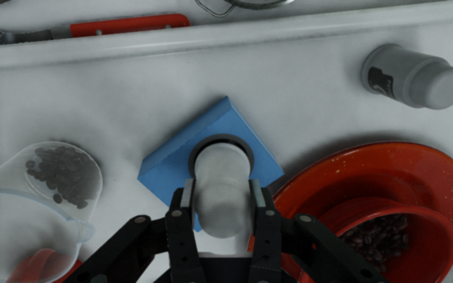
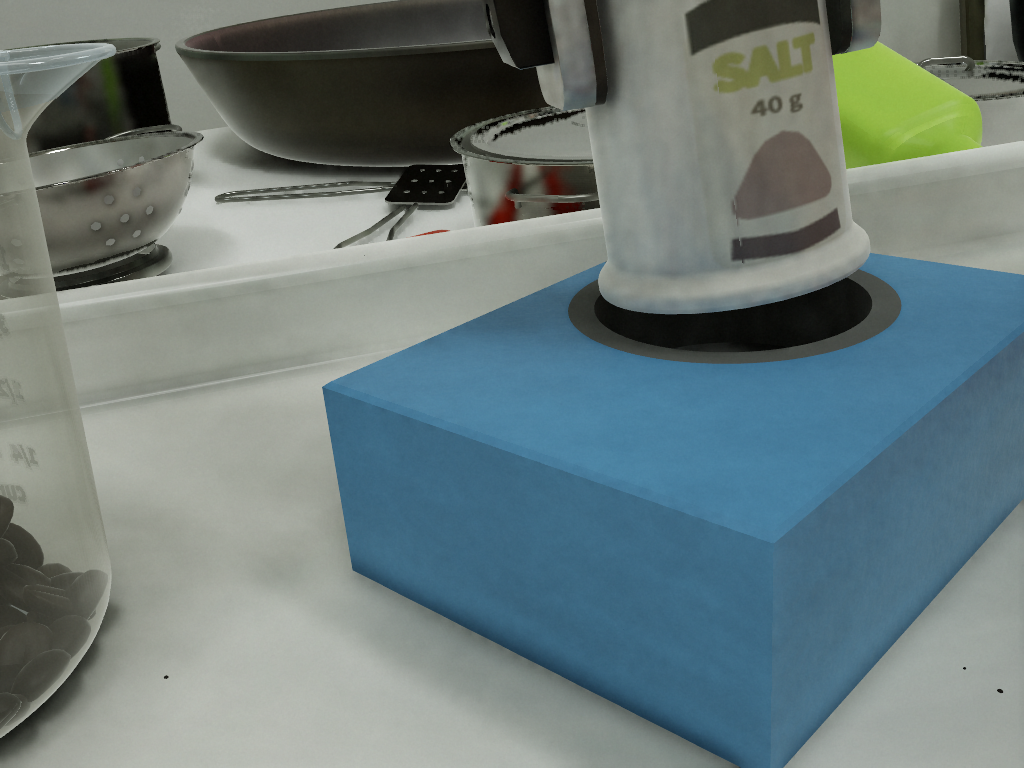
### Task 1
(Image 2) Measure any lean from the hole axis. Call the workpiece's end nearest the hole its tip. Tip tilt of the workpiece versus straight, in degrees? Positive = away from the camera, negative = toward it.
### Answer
-3°
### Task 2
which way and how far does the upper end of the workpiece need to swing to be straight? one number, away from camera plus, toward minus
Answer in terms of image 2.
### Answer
-3°
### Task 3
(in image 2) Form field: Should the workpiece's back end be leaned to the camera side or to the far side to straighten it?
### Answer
The back end should be leaned 3° to the camera side.
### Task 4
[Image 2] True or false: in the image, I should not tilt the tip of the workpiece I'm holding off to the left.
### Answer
False
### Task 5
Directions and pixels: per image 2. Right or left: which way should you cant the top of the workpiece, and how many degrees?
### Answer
Right, 7 degrees
